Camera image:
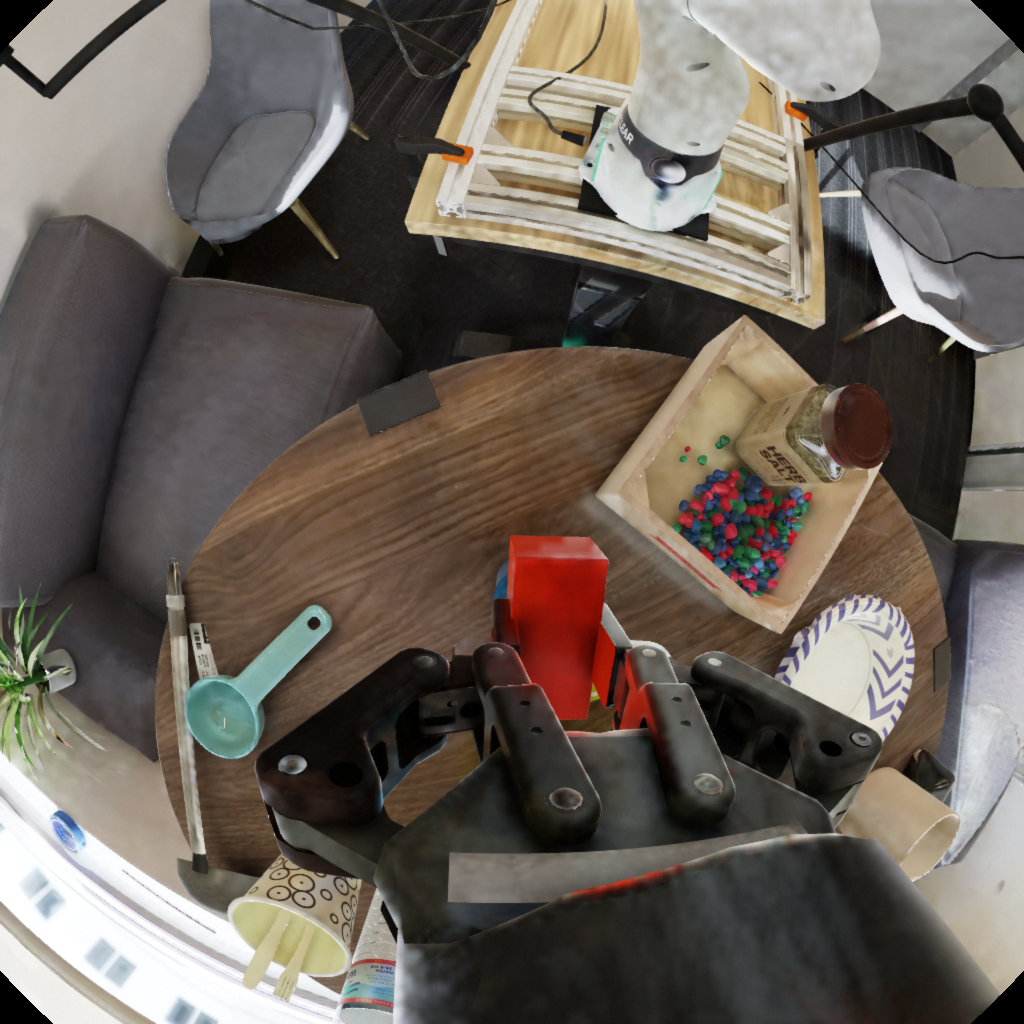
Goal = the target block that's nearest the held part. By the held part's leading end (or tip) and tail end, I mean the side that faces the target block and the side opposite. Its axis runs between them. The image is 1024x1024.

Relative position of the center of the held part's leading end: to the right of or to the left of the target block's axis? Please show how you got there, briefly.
Leading end at [544, 611], target block at [522, 598]
Gap along the axis ≈ 61.1 mm
Pushed straight on, it lands at [535, 582]
Its miss has a component of 12.9 px to the right
Scale that way ≈ 1.96 px/mm
Offset = 12.9 / 1.96 = 6.6 mm
Answer: right
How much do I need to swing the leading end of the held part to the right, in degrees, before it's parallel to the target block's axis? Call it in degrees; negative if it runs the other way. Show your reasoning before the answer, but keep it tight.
Leading end at [544, 611]
20 mm back along its center line: [552, 634]
If it were straight, that would be at [548, 625]
The difference has a component of 3.9 px to the right
At about 2.92 px/mm, that's 3.9 / 2.92 = 1.3 mm
Its tail end leans asin(1.3 / 20) = 4° that way, so its leading end points to the left
Answer: 4
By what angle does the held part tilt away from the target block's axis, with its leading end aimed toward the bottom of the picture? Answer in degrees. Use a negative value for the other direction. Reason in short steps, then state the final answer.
Leading end at [544, 611]
20 mm back along its center line: [552, 634]
If it were straight, that would be at [548, 625]
The difference has a component of 9.2 px toward the bottom of the picture
At about 2.79 px/mm, that's 9.2 / 2.79 = 3.3 mm
Its tail end leans asin(3.3 / 20) = 9° that way, so its leading end points toward the top of the picture
Answer: -9
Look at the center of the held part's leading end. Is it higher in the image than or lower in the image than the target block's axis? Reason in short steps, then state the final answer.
Leading end at [544, 611], target block at [522, 598]
Gap along the axis ≈ 61.1 mm
Pushed straight on, it lands at [535, 582]
Its miss has a component of 16.0 px toward the top of the picture
Scale that way ≈ 1.92 px/mm
Offset = 16.0 / 1.92 = 8.3 mm
Answer: higher
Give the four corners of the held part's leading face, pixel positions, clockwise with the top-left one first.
[510, 533], [589, 536], [573, 678], [501, 678]
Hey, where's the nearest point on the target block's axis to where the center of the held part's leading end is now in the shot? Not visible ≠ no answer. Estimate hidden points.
[526, 632]
